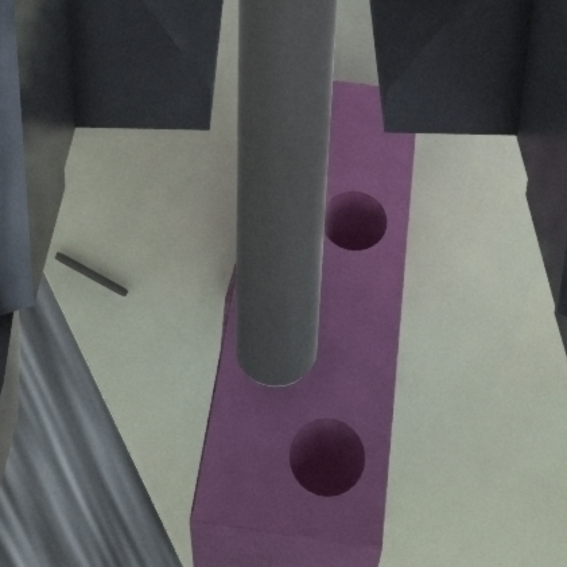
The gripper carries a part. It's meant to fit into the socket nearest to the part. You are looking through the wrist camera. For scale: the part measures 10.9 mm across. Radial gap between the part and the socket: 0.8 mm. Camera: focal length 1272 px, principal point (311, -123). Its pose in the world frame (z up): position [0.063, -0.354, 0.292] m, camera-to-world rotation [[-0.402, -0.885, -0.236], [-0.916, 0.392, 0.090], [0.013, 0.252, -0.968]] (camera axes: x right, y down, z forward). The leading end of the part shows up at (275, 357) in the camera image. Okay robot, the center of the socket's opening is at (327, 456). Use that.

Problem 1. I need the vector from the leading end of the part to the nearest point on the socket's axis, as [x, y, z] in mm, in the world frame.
[-2.0, -9.2, -3.7]
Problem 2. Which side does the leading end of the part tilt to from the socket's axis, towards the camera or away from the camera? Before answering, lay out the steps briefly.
Leading end at (275, 357)
50 mm back along its center line: (285, 70)
If it were straight, that would be at (284, 157)
The difference has a component of 94.6 px away from the camera
At about 7.61 px/mm, that's 94.6 / 7.61 = 12.4 mm
Its back end leans asin(12.4 / 50) = 14° that way, so its leading end points towards the camera
Final answer: towards
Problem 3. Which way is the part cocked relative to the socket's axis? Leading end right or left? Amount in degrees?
right, 1 degree
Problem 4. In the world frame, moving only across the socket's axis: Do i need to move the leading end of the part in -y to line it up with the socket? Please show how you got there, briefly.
Move right ≈ 8.8 mm, along [-0.47, -0.88, 0.06]
Move away from the camera ≈ 4.9 mm, along [0.43, -0.29, -0.85]
y: 8.8 × -0.88 + 4.9 × -0.29 = -9.2 mm
Final answer: yes
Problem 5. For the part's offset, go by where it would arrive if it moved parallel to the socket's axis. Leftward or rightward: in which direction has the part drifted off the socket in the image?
Leftward
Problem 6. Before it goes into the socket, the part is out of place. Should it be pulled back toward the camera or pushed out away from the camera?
Pushed out
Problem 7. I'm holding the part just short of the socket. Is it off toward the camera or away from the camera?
It's off toward the camera.
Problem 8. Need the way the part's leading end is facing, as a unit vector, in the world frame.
[-0.86, 0.41, -0.29]
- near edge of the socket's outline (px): (324, 496)
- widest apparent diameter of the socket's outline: 79 px
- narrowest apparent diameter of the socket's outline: 76 px
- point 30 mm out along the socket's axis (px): (336, 380)
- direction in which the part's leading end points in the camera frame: [-0.04, 0.86, 0.52]
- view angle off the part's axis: 38 degrees
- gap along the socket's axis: 47.0 mm
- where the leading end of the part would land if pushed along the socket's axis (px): (270, 482)
